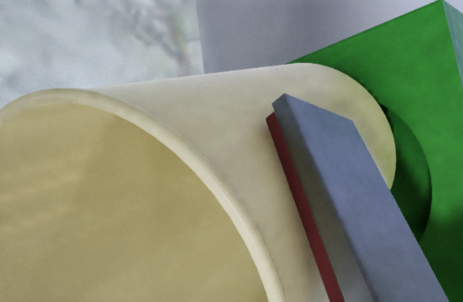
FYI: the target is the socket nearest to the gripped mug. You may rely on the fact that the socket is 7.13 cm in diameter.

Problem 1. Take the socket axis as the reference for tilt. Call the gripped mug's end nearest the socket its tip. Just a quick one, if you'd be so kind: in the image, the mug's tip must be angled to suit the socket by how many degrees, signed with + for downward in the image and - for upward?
+16°
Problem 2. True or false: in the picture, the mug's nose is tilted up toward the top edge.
True
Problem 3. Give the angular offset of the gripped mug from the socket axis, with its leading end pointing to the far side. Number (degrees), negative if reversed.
9
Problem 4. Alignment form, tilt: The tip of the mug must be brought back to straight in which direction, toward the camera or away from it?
The tip must be brought back 9° toward the camera.
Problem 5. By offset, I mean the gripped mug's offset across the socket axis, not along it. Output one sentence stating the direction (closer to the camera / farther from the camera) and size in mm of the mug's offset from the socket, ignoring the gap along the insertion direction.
The mug is 7.4 mm farther from the camera.
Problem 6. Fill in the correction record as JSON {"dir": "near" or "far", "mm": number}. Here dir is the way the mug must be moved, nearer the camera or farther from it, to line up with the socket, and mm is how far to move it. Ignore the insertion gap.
{"dir": "near", "mm": 7.4}
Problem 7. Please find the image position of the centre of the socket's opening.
(340, 187)
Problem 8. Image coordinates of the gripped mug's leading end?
(306, 152)
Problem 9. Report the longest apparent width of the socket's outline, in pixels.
186
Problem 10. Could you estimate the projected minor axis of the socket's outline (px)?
162
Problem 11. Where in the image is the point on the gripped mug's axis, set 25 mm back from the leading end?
(278, 172)
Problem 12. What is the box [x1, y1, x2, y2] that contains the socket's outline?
[268, 95, 431, 280]
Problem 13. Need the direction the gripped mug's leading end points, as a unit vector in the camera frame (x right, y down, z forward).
[0.45, -0.27, 0.85]
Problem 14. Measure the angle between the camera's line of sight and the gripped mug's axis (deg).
28
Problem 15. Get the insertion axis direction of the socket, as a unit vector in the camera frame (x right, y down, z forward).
[0.62, 0.00, 0.78]
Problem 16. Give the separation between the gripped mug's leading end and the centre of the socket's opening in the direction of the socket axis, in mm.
10.6
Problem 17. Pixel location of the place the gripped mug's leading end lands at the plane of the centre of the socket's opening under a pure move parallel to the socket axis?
(321, 152)
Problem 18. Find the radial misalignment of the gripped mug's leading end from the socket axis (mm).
16.1
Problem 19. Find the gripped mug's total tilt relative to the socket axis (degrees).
18
